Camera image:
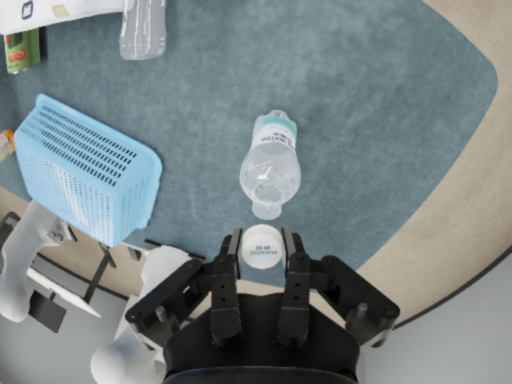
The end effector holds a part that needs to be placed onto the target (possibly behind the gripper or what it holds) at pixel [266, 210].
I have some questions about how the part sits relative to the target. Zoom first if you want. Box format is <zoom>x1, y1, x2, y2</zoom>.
<zoom>210, 170, 310, 270</zoom>
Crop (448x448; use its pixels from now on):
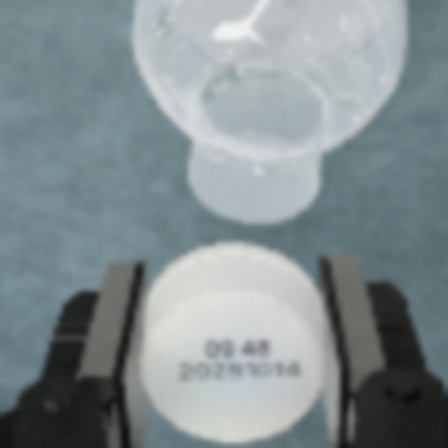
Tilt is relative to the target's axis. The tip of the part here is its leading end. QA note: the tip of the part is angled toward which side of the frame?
Left
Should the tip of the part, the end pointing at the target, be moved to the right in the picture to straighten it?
Yes
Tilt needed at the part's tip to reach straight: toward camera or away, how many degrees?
Toward, 23°
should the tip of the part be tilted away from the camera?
no
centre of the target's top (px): [253, 179]
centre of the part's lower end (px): [233, 323]
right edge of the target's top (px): [319, 187]
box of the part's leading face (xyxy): [143, 243, 324, 396]
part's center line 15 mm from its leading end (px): [233, 373]
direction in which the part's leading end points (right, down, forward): [0.03, -0.33, 0.94]
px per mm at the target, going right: 5.3
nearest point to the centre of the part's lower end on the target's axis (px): [236, 322]
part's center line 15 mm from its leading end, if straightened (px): [224, 398]
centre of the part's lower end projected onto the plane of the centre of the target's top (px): [250, 180]
